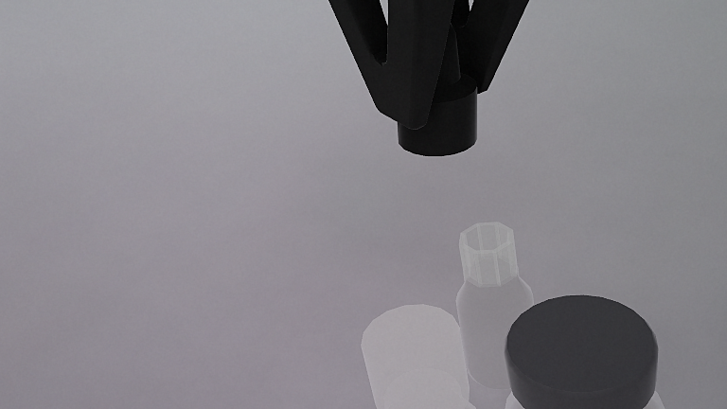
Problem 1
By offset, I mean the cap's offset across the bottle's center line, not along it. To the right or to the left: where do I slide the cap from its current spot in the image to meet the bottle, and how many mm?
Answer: To the right, 8 mm

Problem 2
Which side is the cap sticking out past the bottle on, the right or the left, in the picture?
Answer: left

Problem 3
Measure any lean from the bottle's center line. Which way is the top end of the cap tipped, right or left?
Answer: It's tipped right.

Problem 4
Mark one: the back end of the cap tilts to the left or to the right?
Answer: right

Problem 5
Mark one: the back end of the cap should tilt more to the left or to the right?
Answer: left
